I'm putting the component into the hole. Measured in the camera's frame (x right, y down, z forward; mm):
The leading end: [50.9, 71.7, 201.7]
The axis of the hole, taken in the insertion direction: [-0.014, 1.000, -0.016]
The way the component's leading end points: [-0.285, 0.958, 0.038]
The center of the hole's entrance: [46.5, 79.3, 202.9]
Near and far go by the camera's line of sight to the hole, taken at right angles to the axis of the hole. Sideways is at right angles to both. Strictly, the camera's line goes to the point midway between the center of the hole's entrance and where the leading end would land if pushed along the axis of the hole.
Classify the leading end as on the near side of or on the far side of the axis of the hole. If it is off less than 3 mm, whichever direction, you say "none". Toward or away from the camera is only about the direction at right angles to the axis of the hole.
none

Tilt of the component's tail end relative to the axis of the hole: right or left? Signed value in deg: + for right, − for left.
16

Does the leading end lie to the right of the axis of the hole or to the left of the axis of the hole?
Right
